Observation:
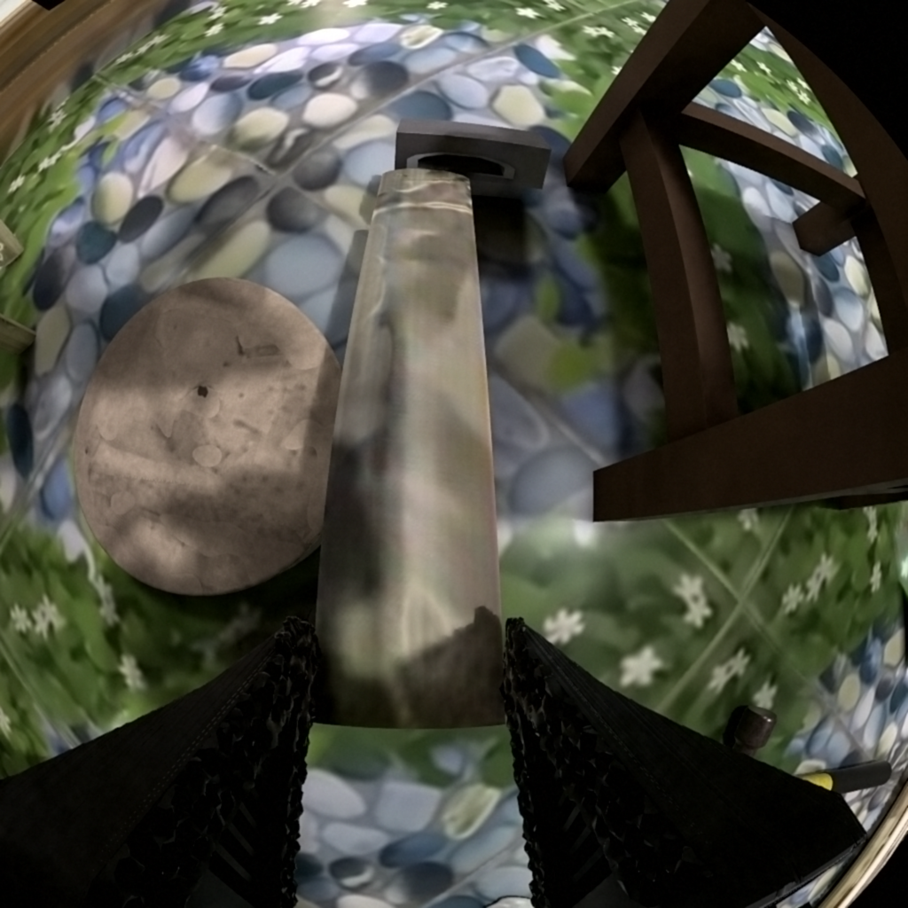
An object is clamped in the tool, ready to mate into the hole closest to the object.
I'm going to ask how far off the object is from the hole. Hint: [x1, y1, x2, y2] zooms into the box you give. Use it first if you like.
[300, 70, 610, 380]
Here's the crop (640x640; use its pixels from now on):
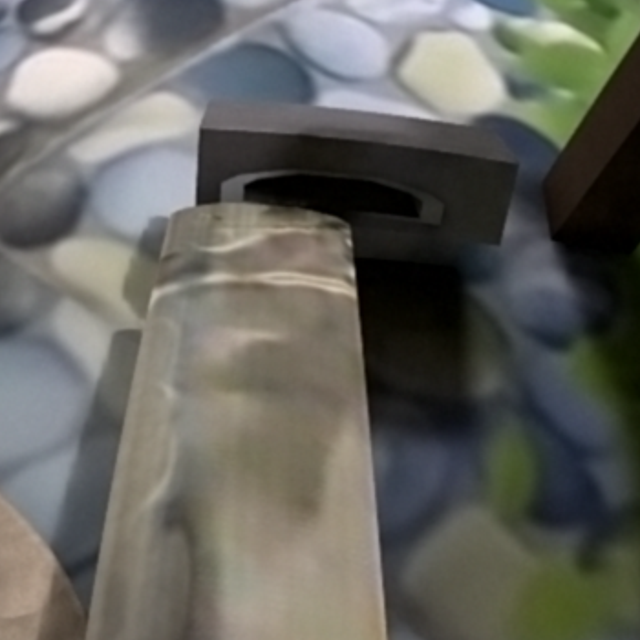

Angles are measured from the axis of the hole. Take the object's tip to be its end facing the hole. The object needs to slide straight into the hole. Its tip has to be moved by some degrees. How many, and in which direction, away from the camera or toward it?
5.6 degrees, away from the camera.

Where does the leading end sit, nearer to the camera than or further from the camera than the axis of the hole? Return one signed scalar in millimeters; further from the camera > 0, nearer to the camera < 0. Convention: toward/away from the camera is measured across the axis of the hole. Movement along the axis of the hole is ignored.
5.4

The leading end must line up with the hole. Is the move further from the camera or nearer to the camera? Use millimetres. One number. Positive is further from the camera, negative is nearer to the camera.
-5.4

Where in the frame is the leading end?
(260, 218)

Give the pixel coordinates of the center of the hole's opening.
(333, 192)

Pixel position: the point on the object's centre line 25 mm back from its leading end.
(257, 260)

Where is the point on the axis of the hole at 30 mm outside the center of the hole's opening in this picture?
(338, 229)

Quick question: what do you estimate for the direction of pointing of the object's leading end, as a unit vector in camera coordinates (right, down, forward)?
[-0.02, -0.87, 0.49]

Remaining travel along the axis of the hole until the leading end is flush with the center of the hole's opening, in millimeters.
4.9 mm

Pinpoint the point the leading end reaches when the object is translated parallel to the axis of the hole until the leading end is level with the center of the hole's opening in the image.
(260, 213)

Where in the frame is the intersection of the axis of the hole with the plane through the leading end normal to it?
(334, 198)

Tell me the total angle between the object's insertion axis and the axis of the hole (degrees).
5.6
